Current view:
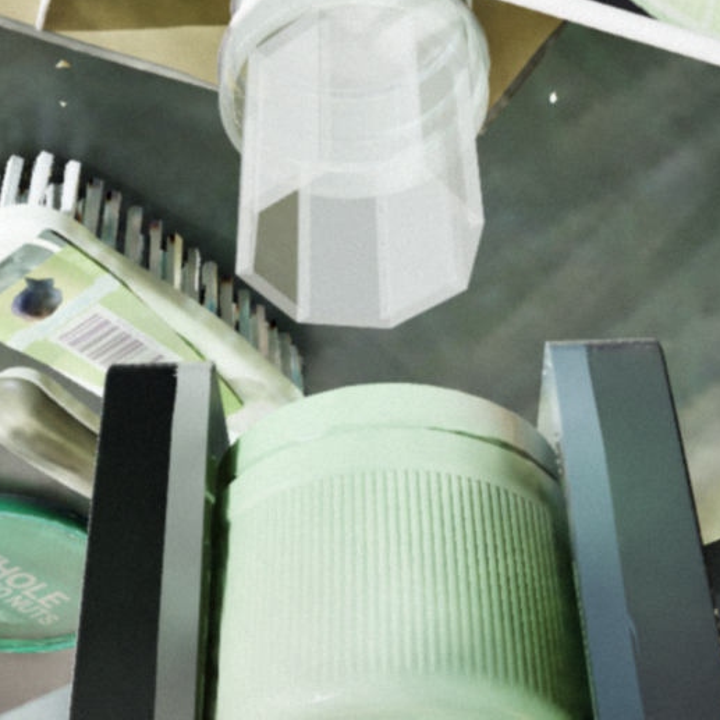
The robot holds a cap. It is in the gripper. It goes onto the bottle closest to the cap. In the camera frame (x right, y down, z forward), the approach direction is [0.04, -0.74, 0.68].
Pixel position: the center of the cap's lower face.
(387,501)
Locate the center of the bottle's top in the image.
(357,248)
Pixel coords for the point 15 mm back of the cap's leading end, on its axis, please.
(397,691)
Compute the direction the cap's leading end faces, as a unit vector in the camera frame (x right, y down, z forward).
[0.04, -0.68, 0.73]
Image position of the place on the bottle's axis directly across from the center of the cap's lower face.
(363,500)
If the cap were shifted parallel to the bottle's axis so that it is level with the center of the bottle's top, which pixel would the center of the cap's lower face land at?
(377,249)
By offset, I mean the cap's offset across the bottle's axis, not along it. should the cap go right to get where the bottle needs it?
no
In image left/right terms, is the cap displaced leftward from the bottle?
No
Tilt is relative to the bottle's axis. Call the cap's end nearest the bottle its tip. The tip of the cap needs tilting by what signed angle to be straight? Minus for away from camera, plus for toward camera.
+4°
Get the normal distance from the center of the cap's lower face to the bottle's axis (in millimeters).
1.7 mm
